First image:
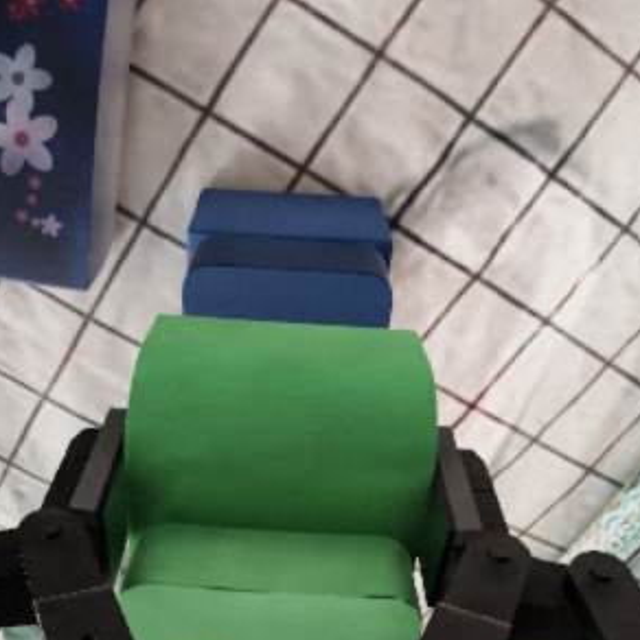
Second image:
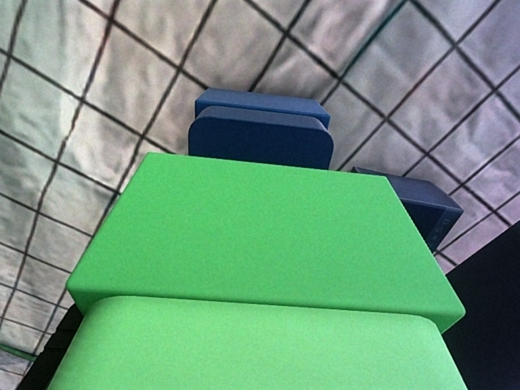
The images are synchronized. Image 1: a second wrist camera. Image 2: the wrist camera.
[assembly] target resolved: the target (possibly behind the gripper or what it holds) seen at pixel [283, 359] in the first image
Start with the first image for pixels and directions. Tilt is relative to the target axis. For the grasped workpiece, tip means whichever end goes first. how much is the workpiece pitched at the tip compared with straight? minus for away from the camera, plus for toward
-10°
